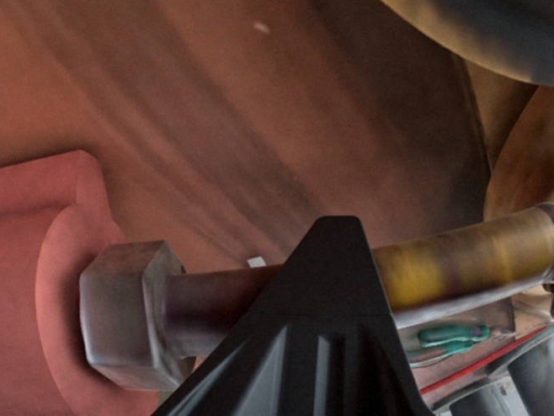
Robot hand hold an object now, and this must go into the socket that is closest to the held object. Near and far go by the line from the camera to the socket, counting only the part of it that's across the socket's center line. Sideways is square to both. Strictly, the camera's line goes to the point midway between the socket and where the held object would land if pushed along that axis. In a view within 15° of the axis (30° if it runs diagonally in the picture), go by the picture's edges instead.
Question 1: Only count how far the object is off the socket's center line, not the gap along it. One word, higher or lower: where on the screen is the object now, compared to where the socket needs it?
higher
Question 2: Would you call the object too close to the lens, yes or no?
Yes
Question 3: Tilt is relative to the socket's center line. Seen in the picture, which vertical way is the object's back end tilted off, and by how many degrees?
Down, 6°
